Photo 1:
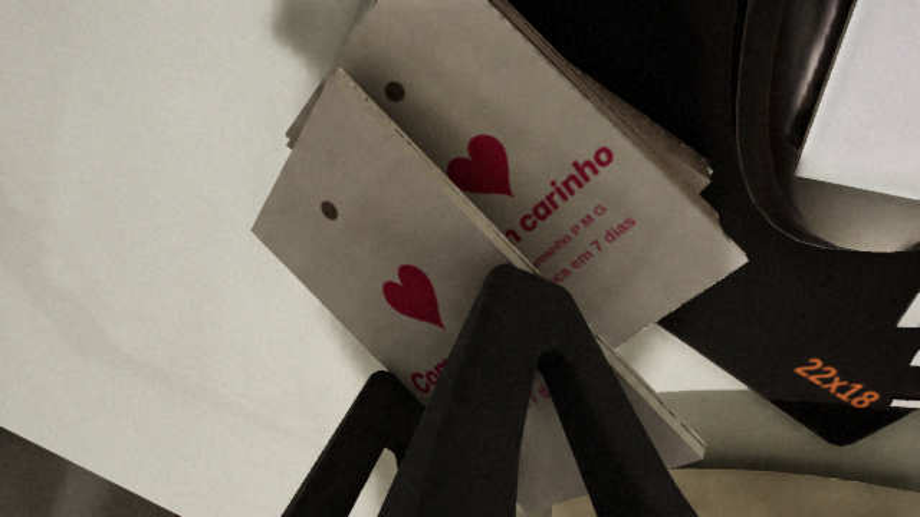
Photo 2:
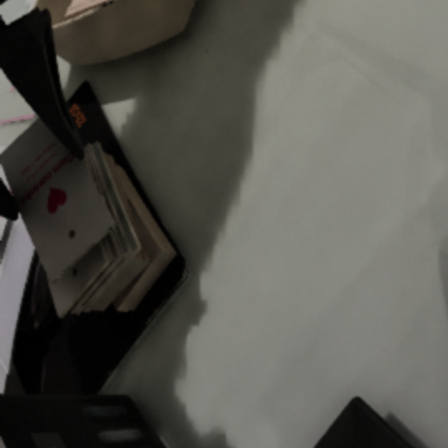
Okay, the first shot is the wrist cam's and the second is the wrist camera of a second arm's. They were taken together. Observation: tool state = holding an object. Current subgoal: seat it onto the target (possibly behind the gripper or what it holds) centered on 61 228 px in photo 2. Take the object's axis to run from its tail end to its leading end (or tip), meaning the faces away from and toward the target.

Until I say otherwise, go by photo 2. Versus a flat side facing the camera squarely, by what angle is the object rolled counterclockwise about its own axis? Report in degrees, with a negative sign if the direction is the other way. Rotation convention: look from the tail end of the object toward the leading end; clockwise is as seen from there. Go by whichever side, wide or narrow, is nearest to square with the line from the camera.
-29

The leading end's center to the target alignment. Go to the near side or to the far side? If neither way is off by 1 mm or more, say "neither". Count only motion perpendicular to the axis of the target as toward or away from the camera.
Far side

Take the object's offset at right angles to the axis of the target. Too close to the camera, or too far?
Too close.

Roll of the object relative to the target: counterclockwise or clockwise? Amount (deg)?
Counterclockwise, 3°

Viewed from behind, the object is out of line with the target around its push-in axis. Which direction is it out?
Counterclockwise

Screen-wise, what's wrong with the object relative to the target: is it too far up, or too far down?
It's too far up on the screen.

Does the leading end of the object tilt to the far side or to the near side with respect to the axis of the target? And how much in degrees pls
Far side, 18°

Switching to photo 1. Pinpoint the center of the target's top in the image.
x=512, y=196

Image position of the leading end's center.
x=451, y=318

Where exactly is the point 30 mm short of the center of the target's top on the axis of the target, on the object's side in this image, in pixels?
x=492, y=275

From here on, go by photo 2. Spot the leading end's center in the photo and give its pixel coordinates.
x=52, y=189

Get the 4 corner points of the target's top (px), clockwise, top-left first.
x=71, y=146, x=106, y=262, x=58, y=318, x=27, y=200

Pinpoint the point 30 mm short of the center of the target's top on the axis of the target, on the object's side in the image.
x=23, y=214

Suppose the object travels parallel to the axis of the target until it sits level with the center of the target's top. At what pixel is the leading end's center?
x=78, y=200

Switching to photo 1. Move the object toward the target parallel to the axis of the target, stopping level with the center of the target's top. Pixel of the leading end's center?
x=470, y=261

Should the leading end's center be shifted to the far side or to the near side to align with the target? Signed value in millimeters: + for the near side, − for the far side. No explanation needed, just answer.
18.8

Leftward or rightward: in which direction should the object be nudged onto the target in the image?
Rightward

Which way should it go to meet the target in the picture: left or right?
Right
